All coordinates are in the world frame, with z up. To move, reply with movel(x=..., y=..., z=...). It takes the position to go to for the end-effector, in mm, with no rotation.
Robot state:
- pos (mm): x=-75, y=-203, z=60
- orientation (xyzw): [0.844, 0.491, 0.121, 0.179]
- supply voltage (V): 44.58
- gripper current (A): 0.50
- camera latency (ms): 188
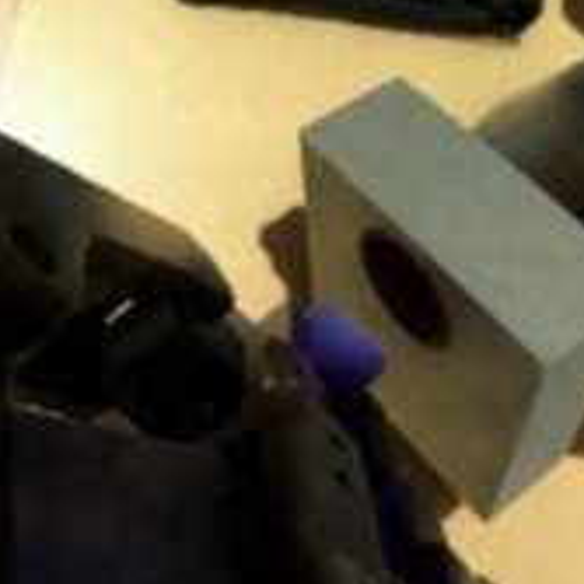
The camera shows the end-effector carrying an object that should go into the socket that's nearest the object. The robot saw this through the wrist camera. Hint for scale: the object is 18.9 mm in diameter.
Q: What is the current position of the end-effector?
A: x=-75, y=-203, z=60
